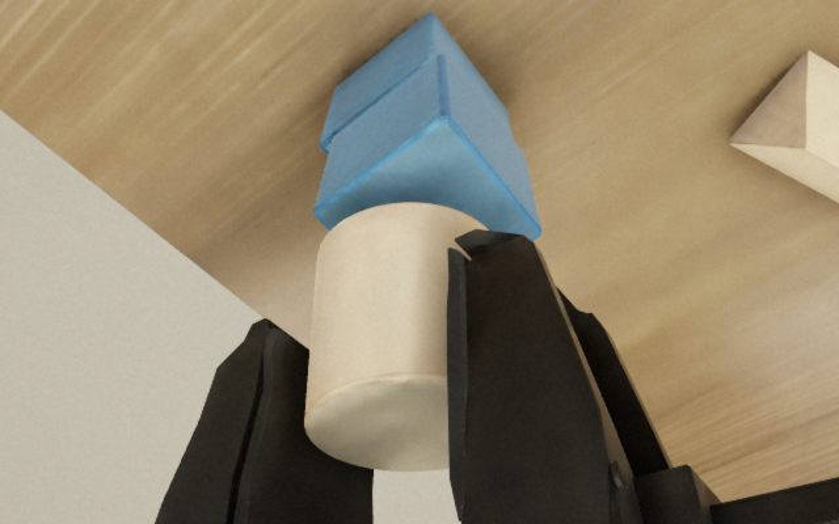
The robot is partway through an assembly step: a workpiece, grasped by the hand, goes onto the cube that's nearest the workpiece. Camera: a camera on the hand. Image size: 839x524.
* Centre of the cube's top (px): (428, 224)
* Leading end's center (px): (409, 263)
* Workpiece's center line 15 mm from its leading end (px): (411, 342)
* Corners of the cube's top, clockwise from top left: (307, 213), (446, 113), (547, 235), (413, 314)
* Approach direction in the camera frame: [0.02, -0.60, 0.80]
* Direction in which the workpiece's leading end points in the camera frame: [-0.03, -0.78, 0.63]
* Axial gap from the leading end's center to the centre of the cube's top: 7.7 mm
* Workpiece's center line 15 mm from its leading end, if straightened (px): (406, 326)
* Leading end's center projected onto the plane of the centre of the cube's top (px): (410, 235)
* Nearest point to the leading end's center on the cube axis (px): (428, 251)
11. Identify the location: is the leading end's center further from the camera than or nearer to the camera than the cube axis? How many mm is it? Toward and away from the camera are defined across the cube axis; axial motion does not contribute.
2.4 mm further
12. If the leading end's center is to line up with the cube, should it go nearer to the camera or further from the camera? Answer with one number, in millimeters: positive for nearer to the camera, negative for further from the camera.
2.4
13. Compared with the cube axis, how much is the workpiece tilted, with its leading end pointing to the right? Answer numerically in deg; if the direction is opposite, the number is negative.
-2.6
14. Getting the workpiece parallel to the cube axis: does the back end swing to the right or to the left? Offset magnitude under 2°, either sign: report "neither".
Left
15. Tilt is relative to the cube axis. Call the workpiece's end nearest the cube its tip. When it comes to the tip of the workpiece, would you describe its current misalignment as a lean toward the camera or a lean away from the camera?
Toward
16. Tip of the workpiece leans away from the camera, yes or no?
No
